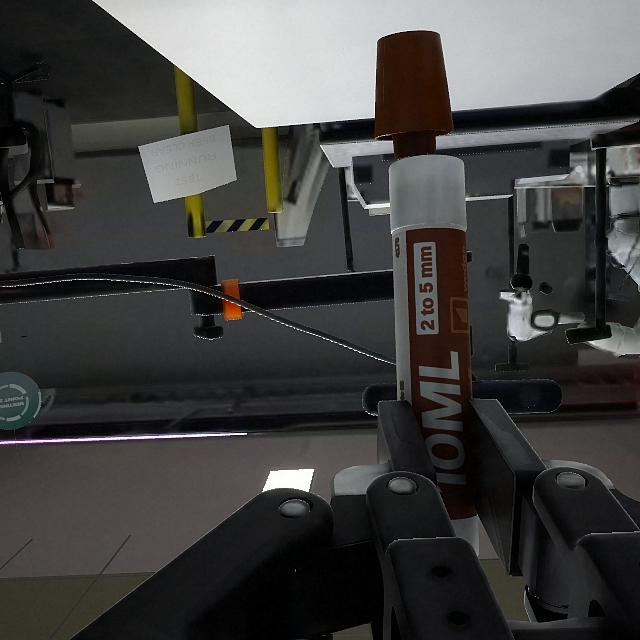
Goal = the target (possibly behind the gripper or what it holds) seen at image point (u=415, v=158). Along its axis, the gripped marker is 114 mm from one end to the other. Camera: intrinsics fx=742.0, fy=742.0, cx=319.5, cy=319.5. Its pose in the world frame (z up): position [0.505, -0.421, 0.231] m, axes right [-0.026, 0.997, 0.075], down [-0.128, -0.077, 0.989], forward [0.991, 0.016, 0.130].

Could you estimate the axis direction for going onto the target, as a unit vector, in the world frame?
[0.00, 0.00, -1.00]
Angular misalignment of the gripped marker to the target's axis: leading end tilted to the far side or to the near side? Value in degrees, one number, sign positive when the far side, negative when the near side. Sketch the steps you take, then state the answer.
If it were straight, the gripped marker would be seen about 86° from end-on
It's seen about 73° from end-on
Its tail end leans 86 - 73 = 13° to the near side, so its leading end points to the far side
Final answer: 13
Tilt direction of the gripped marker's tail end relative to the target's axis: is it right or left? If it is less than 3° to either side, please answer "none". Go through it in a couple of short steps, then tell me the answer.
Leading end at (426, 165)
50 mm back along its center line: (433, 375)
If it were straight, that would be at (437, 371)
The difference has a component of 4.1 px left
At about 4.22 px/mm, that's 4.1 / 4.22 = 1.0 mm
Its tail end leans asin(1.0 / 50) = 1° that way, so its leading end points right
Final answer: none
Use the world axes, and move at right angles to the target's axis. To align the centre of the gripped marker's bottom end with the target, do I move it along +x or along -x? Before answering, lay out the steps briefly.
Move right ≈ -2.5 mm, along [-0.16, 0.99, 0.00]
Move to the far side ≈ 2.2 mm, along [0.99, 0.16, 0.00]
x: -2.5 × -0.16 + 2.2 × 0.99 = 2.6 mm
Final answer: +x
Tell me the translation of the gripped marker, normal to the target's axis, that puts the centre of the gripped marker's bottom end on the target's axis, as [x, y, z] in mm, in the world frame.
[2.6, -2.1, 0.0]
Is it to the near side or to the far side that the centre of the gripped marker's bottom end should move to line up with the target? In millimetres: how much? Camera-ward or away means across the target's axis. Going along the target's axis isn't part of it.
Hard to tell from this view: somewhere between 8.0 mm to the near side and 6.0 mm to the far side. I'd look again from closer, or from another side.
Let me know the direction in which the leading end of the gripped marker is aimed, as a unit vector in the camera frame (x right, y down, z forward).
[-0.02, -1.00, 0.09]
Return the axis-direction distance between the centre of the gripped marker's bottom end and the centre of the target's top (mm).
2.1 mm
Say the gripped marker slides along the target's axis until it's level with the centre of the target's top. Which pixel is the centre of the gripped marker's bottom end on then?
(425, 156)
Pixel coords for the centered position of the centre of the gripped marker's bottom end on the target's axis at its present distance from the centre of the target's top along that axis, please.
(415, 167)
